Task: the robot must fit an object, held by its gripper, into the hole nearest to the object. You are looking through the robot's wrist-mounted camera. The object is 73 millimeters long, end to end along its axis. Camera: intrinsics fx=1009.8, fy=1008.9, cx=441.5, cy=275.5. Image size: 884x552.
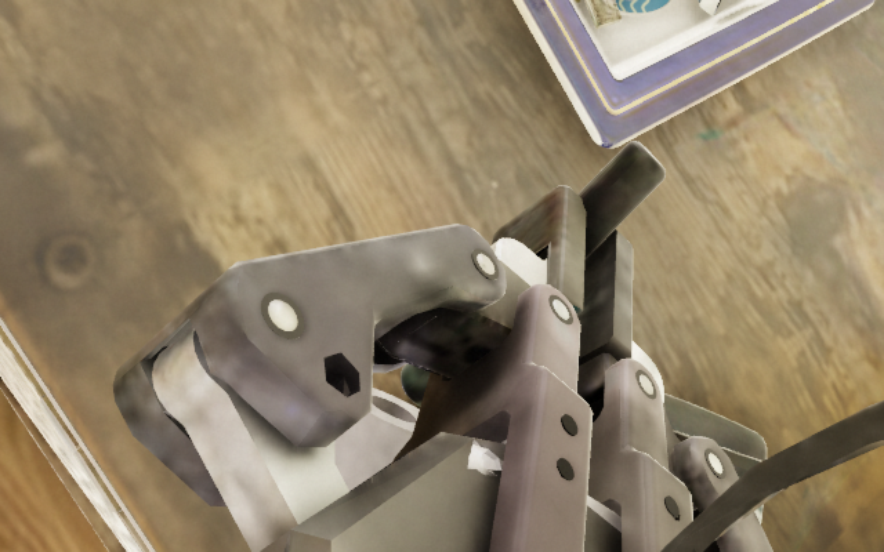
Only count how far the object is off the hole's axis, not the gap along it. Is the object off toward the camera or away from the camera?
toward the camera

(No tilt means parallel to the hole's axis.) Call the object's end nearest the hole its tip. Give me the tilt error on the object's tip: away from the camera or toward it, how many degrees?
Away from the camera, 12°

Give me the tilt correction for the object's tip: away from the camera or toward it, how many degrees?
Toward the camera, 12°

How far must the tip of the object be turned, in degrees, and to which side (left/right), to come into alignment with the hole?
19 degrees, right

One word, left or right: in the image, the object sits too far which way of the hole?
right

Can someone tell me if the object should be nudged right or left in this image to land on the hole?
It should be nudged left.

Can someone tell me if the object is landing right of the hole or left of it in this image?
It's landing right of it.
